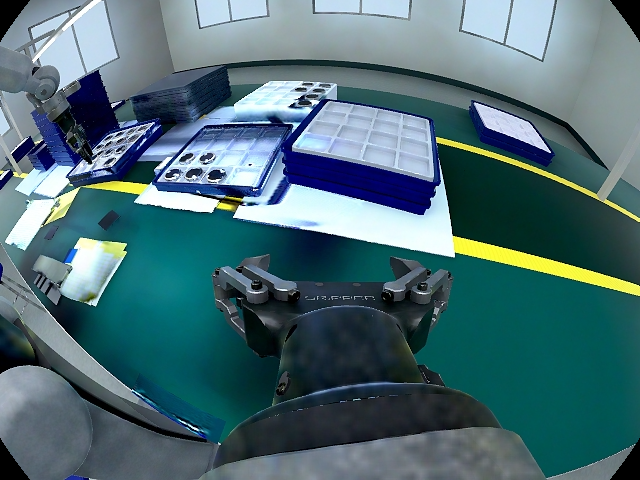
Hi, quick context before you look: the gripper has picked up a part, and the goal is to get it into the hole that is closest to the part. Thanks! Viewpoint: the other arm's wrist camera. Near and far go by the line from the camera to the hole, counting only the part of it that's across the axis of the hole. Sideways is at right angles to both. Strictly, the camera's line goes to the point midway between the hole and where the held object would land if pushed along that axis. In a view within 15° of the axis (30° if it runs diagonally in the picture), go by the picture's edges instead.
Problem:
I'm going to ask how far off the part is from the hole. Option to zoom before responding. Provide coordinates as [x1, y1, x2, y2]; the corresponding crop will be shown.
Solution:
[50, 120, 150, 220]
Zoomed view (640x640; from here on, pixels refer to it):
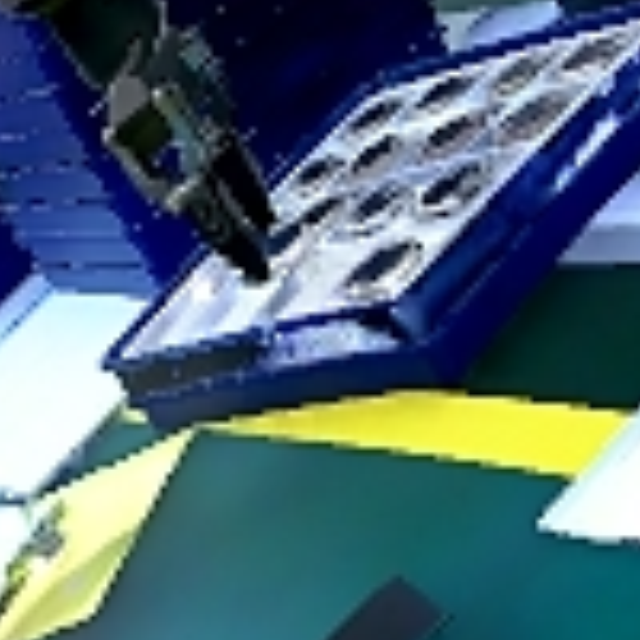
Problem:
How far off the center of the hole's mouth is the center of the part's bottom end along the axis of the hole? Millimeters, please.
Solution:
Unclear at this size: about 0 to 90 mm. A closer look would settle it.
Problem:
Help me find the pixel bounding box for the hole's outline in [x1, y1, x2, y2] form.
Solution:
[244, 239, 376, 327]
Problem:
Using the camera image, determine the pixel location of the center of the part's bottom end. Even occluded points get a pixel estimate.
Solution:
(278, 265)
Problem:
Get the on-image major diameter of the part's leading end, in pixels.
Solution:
81 px
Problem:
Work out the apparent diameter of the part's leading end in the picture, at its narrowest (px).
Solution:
30 px
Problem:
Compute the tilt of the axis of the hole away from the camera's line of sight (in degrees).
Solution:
72 degrees
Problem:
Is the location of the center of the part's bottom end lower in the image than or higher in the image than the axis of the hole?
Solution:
Lower
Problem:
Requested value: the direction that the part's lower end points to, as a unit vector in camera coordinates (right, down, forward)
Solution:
[-0.14, 0.66, 0.74]
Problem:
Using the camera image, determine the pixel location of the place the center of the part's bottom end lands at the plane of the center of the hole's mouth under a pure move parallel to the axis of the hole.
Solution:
(293, 293)
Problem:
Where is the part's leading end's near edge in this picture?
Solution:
(284, 279)
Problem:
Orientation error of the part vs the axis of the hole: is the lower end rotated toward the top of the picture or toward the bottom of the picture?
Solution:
Down
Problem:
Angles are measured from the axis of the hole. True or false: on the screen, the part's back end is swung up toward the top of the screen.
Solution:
True
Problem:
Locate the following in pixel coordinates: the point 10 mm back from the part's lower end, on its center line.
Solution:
(271, 248)
